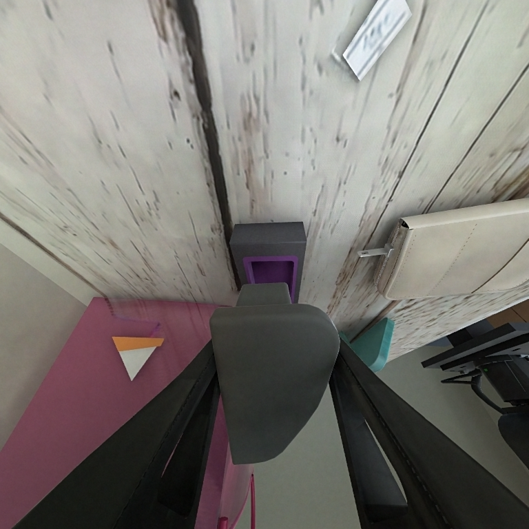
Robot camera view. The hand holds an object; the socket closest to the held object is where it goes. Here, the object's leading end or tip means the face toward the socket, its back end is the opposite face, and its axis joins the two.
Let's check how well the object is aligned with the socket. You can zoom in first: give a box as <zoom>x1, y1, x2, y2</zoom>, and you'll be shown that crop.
<zoom>140, 190, 400, 450</zoom>
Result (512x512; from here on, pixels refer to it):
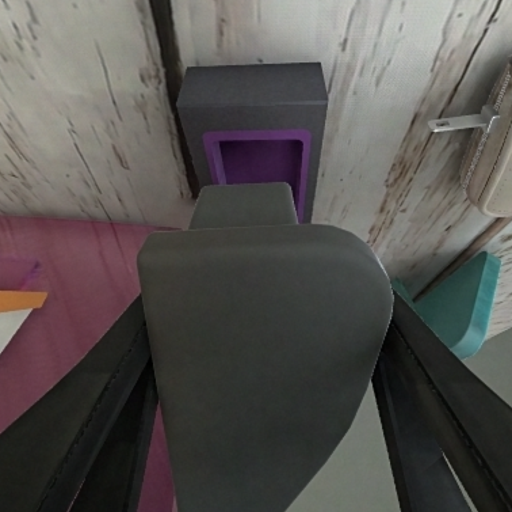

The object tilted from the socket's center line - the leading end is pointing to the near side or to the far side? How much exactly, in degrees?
26° to the far side

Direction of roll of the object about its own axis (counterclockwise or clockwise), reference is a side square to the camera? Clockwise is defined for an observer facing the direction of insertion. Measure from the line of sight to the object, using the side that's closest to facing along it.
Counterclockwise

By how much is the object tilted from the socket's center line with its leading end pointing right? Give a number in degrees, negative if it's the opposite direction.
-1

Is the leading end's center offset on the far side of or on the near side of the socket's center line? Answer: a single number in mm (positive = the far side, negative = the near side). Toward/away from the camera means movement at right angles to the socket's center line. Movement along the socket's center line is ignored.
0.0

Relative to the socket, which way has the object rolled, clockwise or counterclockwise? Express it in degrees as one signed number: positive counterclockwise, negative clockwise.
1

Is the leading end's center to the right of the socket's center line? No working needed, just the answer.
No

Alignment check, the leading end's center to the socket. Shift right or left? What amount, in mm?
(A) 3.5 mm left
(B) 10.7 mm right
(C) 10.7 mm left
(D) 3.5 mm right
D

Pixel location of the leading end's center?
(250, 255)

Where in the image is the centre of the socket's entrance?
(259, 192)

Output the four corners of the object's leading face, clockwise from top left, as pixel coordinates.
(201, 184), (289, 180), (292, 317), (218, 318)

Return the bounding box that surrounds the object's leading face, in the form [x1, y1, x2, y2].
[201, 180, 292, 318]

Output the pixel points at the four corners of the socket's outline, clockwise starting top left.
(209, 140), (303, 139), (296, 230), (228, 230)

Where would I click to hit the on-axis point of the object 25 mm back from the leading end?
(249, 302)

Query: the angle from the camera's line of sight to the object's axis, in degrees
39

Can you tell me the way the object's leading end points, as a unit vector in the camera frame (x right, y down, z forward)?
[0.03, -0.35, 0.94]

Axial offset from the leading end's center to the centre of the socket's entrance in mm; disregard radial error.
32.7 mm

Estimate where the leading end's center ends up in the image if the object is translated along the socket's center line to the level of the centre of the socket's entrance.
(252, 192)

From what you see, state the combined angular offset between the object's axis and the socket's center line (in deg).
26
